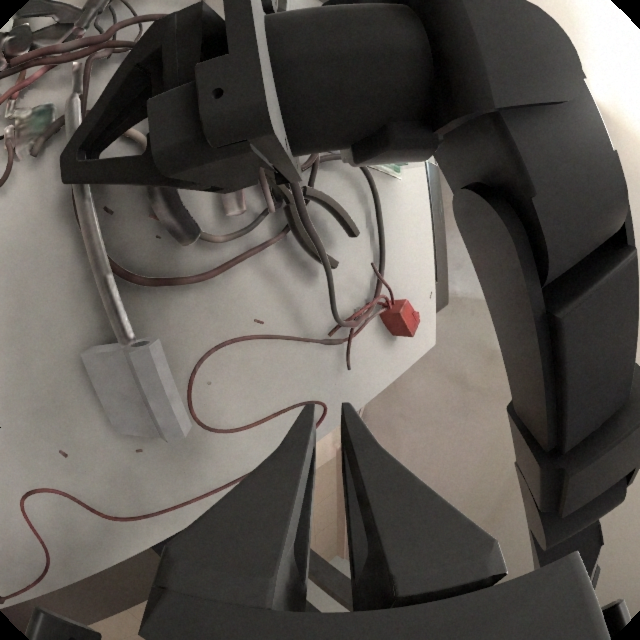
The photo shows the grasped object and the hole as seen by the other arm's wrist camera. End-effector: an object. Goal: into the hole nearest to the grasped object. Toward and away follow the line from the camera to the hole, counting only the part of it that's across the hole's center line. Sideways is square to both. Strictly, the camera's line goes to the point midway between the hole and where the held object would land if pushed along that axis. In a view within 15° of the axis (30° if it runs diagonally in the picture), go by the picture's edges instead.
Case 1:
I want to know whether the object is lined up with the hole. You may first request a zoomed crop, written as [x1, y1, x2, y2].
[60, 270, 180, 390]
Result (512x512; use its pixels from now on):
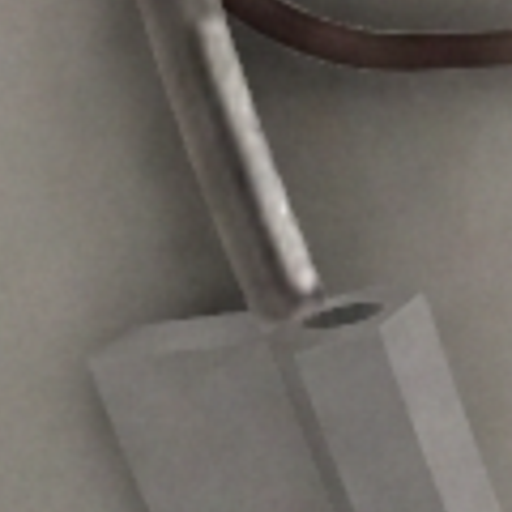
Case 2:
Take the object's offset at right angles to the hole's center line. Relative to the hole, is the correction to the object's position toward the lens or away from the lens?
Away from the lens
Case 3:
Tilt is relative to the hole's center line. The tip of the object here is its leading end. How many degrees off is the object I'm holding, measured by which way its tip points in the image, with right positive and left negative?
4°
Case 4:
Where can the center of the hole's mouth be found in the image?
(341, 315)
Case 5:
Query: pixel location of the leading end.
(296, 326)
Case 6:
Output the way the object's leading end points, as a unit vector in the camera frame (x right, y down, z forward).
[0.21, 0.92, 0.34]
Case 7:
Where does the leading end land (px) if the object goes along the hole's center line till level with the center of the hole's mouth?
(300, 339)
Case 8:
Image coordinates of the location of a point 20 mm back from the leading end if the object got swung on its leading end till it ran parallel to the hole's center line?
(240, 150)
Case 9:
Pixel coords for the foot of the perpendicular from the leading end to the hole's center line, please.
(337, 302)
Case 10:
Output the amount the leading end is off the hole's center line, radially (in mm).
6.5
